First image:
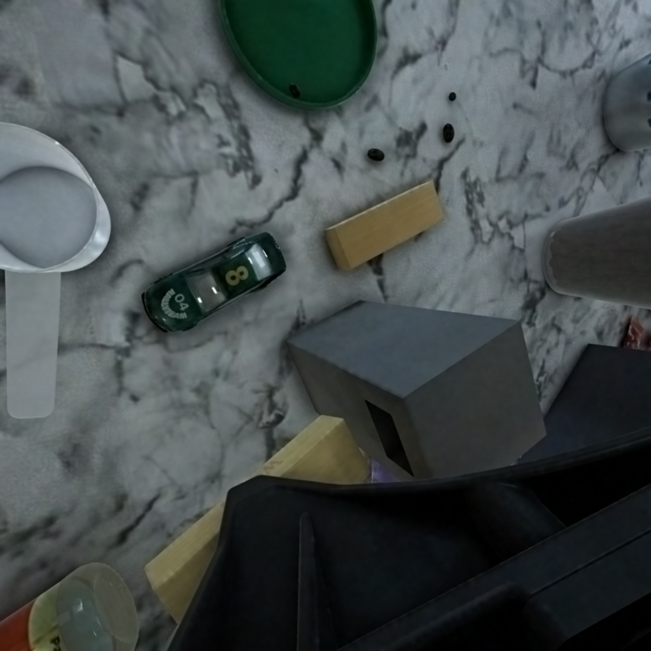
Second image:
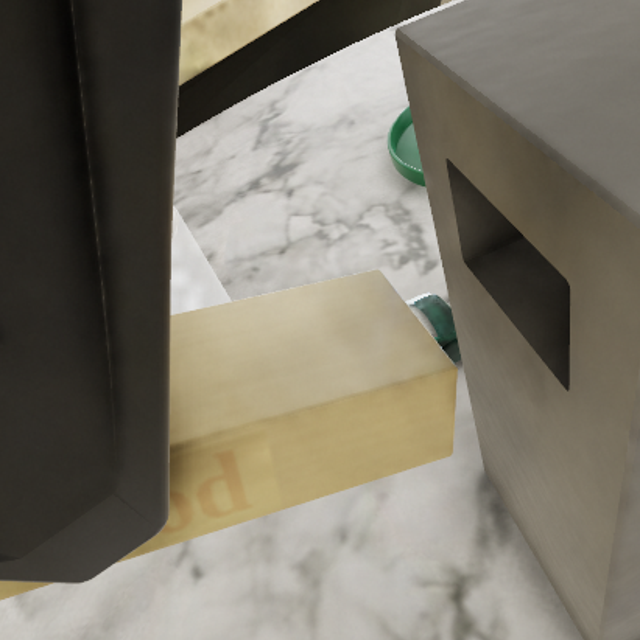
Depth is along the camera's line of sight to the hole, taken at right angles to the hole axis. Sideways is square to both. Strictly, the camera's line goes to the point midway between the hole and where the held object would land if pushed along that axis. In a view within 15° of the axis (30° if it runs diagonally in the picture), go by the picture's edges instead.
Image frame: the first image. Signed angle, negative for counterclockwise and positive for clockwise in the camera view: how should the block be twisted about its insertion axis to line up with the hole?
7°
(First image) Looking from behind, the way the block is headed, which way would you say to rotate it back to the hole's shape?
Clockwise.
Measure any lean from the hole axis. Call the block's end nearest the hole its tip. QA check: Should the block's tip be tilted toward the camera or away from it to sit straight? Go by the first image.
The tip should be tilted 11° toward the camera.
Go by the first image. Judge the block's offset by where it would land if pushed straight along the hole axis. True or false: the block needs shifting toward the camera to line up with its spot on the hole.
True
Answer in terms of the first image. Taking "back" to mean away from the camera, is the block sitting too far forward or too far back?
too far back
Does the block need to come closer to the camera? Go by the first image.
Yes.
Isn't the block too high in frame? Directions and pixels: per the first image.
Yes
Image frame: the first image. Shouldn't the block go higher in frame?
No
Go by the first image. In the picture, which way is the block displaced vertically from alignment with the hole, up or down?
Up
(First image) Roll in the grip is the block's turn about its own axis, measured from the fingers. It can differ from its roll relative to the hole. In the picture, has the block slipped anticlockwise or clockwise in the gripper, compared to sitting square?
anticlockwise
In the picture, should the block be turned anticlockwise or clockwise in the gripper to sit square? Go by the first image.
clockwise
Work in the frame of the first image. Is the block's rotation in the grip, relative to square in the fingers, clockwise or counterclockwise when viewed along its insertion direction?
Counterclockwise
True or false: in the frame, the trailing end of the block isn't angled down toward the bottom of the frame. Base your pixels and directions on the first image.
False
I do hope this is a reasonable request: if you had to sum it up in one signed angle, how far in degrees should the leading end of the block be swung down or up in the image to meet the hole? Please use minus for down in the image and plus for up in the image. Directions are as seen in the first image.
-9°
